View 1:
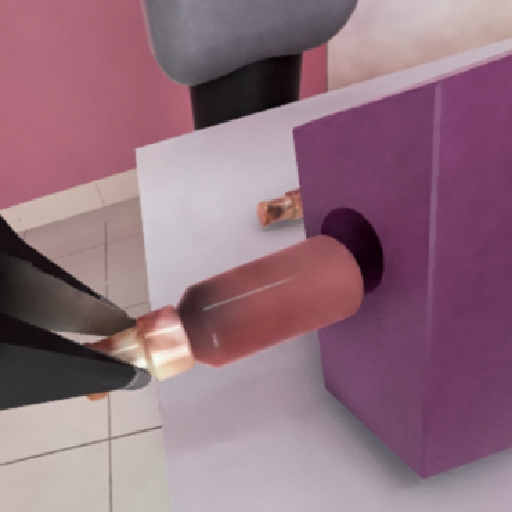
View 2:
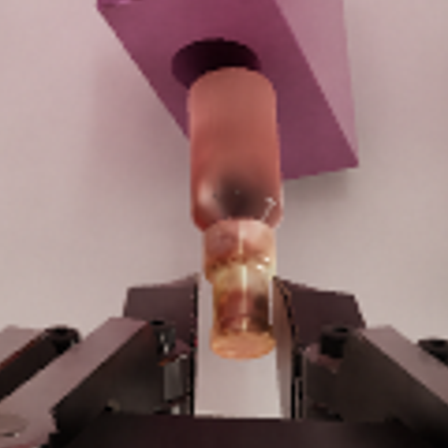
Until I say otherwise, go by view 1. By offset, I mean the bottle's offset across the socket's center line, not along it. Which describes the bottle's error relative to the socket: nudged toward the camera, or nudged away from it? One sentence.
It's nudged toward the camera.
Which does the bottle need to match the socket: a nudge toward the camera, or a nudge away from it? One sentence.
It needs a nudge away from the camera.
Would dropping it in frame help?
No
